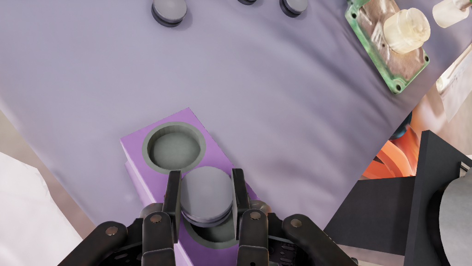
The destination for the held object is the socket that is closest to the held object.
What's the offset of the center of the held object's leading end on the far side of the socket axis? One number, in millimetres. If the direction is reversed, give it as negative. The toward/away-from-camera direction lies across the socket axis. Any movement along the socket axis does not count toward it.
5.6

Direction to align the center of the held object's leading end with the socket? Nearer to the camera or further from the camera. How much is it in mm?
5.6 mm nearer

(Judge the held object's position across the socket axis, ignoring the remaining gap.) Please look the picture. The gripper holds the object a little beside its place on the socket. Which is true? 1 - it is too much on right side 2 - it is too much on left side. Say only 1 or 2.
2

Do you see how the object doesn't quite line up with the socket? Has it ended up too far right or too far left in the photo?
It's ended up too far left.
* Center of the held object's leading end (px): [206, 201]
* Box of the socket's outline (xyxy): [188, 184, 248, 242]
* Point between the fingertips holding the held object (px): [206, 182]
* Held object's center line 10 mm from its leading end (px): [206, 194]
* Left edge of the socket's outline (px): [188, 210]
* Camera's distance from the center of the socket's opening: 19.6 cm
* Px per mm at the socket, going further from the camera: 1.5
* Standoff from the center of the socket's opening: 2.0 mm
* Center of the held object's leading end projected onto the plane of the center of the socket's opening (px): [206, 202]
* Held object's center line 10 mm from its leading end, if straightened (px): [206, 195]
